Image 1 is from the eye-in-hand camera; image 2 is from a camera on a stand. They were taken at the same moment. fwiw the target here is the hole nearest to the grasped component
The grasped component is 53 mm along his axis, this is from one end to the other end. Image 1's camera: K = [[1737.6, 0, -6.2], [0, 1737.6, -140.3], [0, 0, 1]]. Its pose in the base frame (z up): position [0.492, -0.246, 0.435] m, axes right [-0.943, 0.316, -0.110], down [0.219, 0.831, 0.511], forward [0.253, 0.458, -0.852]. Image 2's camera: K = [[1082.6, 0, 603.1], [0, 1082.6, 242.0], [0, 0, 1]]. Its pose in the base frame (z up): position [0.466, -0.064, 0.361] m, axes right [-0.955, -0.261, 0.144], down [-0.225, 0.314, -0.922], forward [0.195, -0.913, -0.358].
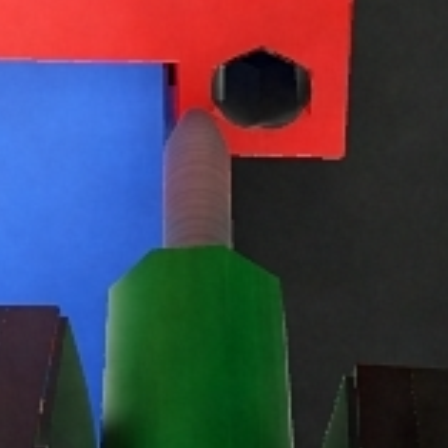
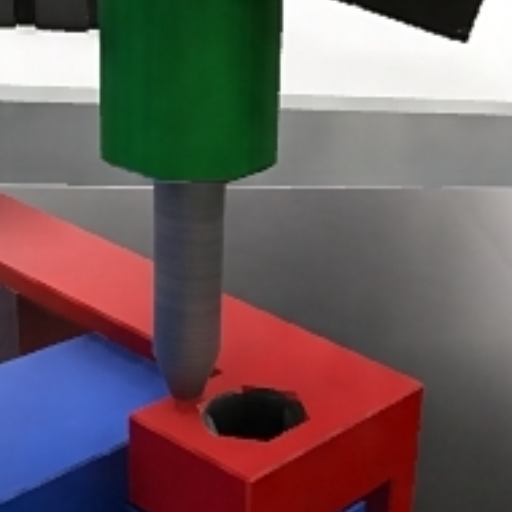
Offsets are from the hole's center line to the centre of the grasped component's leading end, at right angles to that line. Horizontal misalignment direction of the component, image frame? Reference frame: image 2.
left
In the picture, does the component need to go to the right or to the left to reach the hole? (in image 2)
It needs to go to the right.
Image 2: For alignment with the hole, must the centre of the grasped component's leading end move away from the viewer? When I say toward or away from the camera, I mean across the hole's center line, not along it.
No
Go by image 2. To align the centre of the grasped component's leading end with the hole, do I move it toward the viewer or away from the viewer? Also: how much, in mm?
3 mm toward
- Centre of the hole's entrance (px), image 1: (260, 91)
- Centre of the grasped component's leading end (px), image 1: (196, 117)
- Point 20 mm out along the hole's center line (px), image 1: (265, 240)
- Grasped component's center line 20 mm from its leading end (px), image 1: (197, 268)
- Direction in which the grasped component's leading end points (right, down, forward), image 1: [0.10, -0.51, 0.85]
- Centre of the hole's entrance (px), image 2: (253, 412)
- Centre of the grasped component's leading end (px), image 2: (186, 395)
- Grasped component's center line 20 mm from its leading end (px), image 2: (189, 200)
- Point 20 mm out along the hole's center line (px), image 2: (260, 218)
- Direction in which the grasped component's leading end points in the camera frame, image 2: [-0.15, 0.92, 0.37]
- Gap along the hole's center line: 1 mm
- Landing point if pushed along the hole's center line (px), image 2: (186, 400)
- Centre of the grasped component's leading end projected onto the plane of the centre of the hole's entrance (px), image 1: (196, 113)
